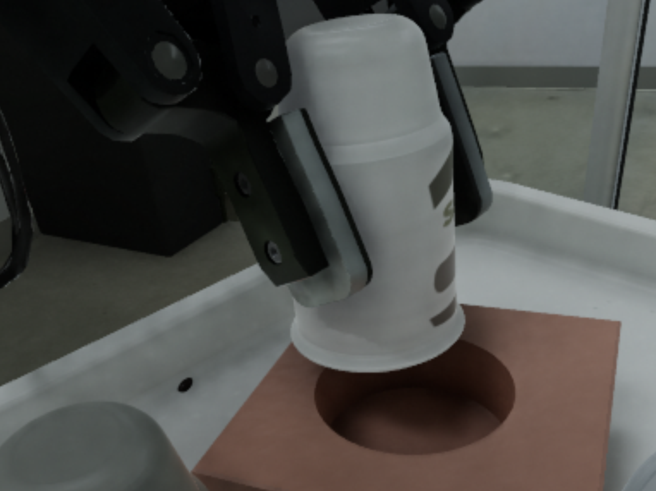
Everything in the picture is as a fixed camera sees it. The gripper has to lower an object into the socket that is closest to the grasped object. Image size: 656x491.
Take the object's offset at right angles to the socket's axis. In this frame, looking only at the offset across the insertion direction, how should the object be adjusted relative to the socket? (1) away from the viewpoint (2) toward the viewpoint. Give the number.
2

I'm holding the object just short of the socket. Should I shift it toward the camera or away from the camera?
I should shift it toward the camera.

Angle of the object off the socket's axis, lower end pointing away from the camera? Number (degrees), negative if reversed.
-1.1

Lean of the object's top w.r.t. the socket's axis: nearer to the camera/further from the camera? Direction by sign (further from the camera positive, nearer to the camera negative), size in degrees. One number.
1.1

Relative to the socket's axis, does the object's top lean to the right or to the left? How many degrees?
1.2° left
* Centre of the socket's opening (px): (412, 387)
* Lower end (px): (376, 328)
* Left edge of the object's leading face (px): (293, 334)
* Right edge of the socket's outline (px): (514, 382)
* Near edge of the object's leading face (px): (377, 377)
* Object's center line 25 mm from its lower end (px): (368, 239)
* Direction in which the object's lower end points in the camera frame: [0.13, 0.83, 0.55]
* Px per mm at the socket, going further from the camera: 2.4
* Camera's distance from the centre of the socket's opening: 16.8 cm
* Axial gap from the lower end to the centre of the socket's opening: 8.5 mm
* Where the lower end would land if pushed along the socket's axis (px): (378, 355)
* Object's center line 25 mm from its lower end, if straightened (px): (371, 240)
